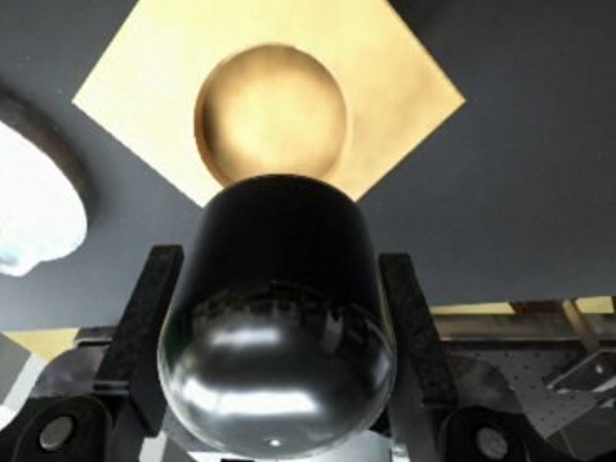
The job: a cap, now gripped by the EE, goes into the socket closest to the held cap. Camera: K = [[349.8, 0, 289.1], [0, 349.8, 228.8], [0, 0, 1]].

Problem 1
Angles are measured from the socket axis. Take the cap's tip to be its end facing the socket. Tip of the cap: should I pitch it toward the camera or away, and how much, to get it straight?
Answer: Away, 15°
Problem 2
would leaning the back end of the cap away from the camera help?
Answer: no
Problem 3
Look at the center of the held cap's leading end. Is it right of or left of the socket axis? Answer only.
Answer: Right
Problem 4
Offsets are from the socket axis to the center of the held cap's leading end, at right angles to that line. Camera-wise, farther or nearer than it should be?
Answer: Farther
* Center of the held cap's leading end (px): (282, 249)
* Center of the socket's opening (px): (273, 131)
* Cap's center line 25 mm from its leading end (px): (279, 319)
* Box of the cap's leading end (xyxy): [194, 173, 371, 305]
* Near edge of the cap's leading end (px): (291, 173)
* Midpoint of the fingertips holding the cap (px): (282, 266)
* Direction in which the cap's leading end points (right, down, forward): [0.01, -0.64, 0.77]
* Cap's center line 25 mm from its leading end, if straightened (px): (281, 299)
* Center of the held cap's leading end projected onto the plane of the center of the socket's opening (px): (283, 212)
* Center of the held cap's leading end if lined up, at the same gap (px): (269, 149)
